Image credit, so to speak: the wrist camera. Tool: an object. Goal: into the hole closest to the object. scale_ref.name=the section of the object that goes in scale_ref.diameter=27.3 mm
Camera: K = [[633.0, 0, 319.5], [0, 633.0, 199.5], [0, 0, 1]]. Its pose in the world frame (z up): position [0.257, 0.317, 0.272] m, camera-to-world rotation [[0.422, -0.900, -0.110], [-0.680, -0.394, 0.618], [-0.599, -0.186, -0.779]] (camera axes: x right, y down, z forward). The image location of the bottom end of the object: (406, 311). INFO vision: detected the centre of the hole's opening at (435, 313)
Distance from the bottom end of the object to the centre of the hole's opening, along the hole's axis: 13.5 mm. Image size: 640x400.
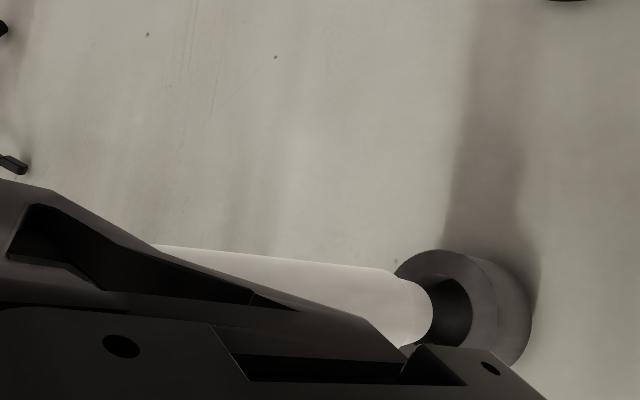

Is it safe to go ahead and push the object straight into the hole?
Not yet. Tilt the object's rear end 3 degrees up in the image, pivoting on its leading end. Shift the object 5.8 mm closer to the camera. Then slide it straight in.
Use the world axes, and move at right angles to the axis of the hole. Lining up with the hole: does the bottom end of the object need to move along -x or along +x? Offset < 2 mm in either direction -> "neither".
+x
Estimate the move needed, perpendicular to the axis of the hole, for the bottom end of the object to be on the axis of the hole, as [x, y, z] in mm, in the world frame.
[2.8, -5.1, 0.0]
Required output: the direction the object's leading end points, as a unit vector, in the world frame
[0.05, 0.03, -1.00]
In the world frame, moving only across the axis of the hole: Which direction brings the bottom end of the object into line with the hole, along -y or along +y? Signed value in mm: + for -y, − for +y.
5.1
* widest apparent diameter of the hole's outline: 80 px
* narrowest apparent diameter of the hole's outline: 71 px
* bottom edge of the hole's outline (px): (432, 353)
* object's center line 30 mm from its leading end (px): (364, 312)
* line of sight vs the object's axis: 29 degrees
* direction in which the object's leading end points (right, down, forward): [0.60, 0.13, 0.79]
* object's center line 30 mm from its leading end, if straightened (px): (364, 307)
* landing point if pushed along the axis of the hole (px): (422, 313)
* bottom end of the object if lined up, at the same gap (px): (419, 312)
